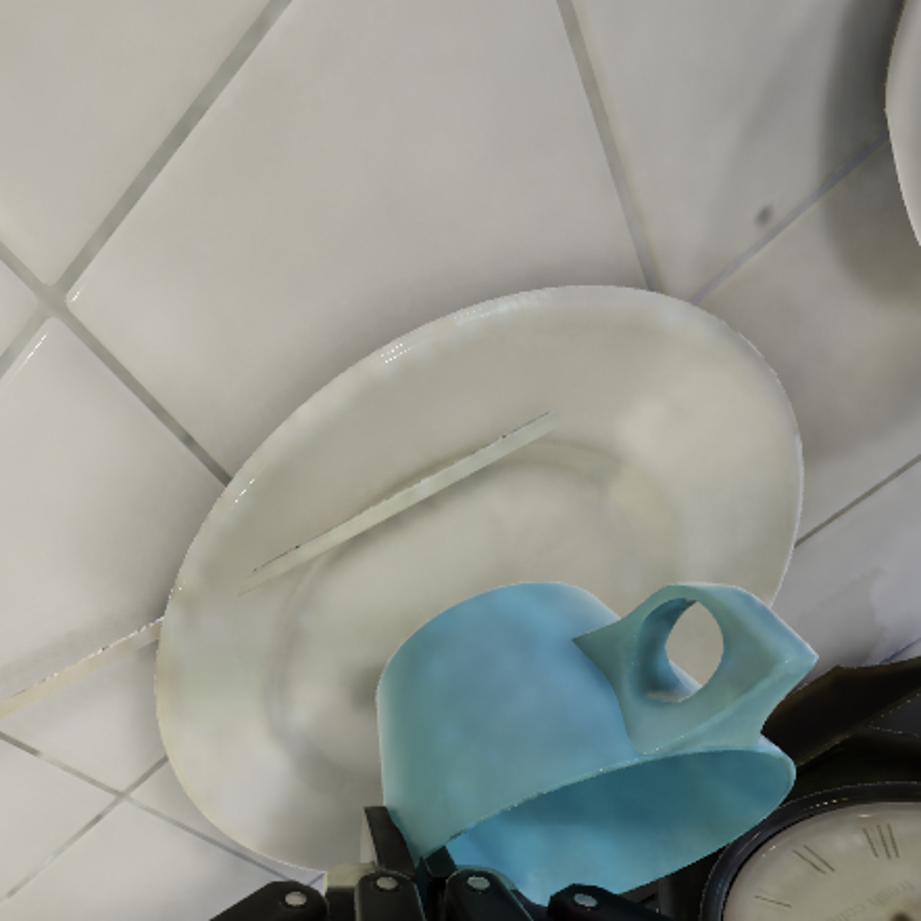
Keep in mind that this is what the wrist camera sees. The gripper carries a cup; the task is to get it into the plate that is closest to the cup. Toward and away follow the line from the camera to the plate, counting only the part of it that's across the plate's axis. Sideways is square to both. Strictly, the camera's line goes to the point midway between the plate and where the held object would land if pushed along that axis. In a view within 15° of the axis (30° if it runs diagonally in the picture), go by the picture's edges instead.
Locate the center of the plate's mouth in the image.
(483, 680)
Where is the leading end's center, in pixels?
(486, 665)
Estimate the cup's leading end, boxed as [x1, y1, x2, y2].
[376, 577, 601, 732]
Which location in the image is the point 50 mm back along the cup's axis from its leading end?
(555, 808)
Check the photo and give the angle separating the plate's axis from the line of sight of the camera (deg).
48 deg
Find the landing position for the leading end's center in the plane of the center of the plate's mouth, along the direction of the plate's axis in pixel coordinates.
(475, 650)
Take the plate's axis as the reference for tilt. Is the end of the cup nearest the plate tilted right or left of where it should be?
right
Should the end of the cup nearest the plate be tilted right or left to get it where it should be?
left
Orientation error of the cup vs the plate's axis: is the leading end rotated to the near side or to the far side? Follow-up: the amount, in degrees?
Near side, 9 deg
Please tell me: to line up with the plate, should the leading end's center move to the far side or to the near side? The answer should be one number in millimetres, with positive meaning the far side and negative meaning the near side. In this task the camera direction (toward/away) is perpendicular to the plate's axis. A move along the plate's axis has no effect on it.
+13.4
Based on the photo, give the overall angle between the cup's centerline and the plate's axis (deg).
13 deg
